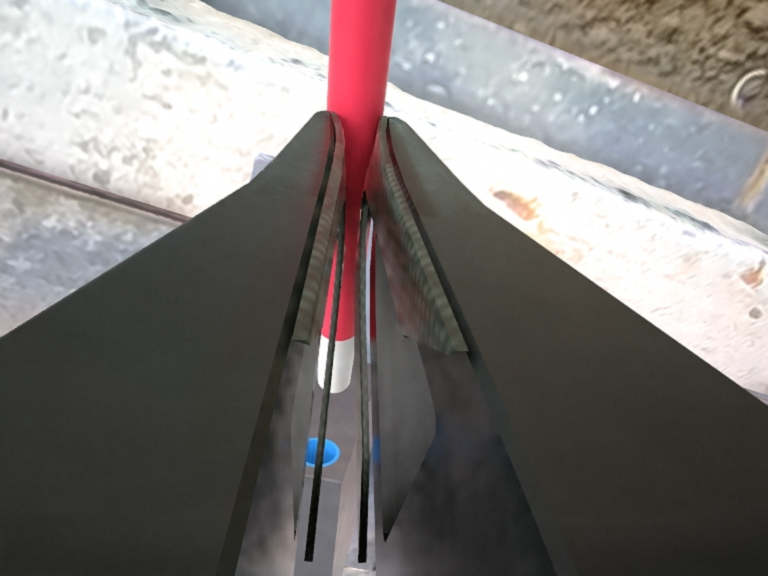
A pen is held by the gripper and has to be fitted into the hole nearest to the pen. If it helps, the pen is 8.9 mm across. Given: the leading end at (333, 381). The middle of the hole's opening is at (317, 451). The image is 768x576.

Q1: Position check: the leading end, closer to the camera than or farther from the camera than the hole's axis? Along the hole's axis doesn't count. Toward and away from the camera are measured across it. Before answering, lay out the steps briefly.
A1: Leading end at (333, 381), hole at (317, 451)
Gap along the axis ≈ 23.4 mm
Pushed straight in, it lands at (326, 459)
Its miss has a component of 6.7 px closer to the camera
Scale that way ≈ 2.55 px/mm
Offset = 6.7 / 2.55 = 2.6 mm
Answer: Closer

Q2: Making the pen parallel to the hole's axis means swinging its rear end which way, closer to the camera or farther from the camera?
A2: Farther
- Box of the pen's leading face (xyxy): [317, 369, 349, 395]
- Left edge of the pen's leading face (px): (317, 380)
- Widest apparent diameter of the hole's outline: 37 px
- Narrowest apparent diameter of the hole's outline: 24 px
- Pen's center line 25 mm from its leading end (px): (339, 310)
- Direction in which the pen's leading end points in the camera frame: [-0.11, 0.72, 0.68]
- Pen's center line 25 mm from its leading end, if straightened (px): (342, 287)
